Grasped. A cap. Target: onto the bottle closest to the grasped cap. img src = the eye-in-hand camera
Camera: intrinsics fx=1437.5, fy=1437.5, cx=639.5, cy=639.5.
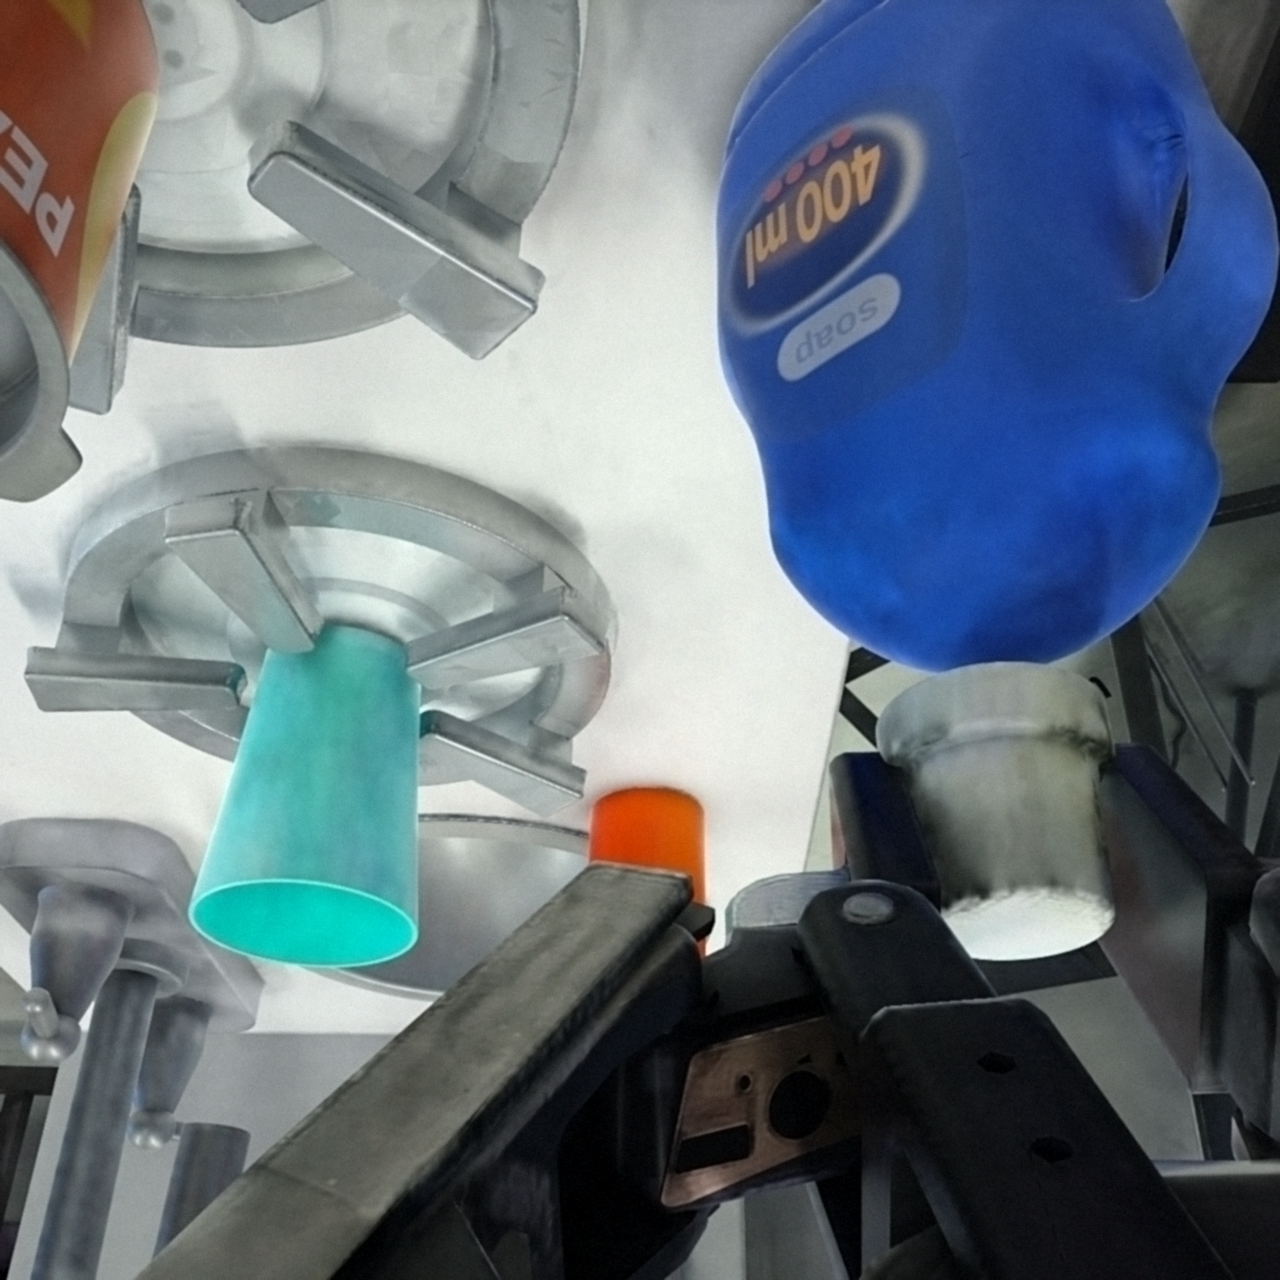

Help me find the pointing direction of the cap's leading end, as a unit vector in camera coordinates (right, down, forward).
[0.01, -0.84, 0.55]
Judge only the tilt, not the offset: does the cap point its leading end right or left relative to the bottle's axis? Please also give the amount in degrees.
0 degrees
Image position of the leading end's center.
(989, 719)
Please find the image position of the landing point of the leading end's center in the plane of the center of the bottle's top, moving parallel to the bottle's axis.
(979, 647)
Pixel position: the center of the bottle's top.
(1024, 641)
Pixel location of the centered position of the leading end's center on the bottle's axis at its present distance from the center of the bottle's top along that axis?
(1036, 713)
